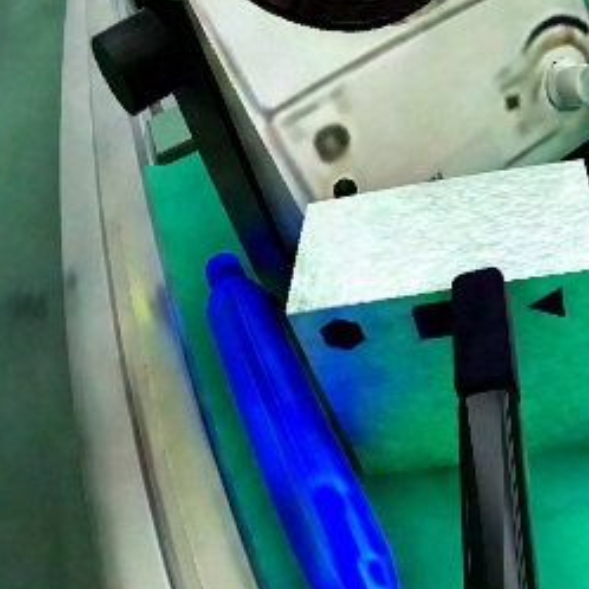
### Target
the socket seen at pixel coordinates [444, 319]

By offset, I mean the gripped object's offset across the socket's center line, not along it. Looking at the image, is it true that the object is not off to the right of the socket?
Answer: No

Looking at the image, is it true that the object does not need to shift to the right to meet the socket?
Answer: Yes

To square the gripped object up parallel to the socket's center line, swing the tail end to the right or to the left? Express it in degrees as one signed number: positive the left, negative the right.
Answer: 0

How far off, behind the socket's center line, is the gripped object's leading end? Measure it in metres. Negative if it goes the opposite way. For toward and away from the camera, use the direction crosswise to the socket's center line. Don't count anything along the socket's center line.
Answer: -0.014

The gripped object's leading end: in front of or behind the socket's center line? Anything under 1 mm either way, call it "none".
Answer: In front

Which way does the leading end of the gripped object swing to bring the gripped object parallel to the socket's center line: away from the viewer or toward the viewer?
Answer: Toward

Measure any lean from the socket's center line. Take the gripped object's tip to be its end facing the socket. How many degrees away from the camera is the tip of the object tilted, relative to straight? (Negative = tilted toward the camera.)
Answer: 3°

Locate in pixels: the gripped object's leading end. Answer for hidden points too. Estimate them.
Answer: [480, 282]

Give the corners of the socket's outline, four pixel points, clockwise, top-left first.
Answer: [413, 307], [467, 299], [475, 330], [423, 338]

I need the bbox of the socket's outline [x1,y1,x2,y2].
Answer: [413, 299, 475, 338]

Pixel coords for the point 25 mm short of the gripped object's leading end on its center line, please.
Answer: [484, 355]

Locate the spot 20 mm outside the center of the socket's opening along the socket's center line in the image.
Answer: [445, 378]

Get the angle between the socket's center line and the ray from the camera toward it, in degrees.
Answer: 45

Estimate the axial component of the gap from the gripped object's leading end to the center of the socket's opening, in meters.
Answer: 0.002

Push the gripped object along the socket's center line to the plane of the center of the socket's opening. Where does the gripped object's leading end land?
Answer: [479, 275]
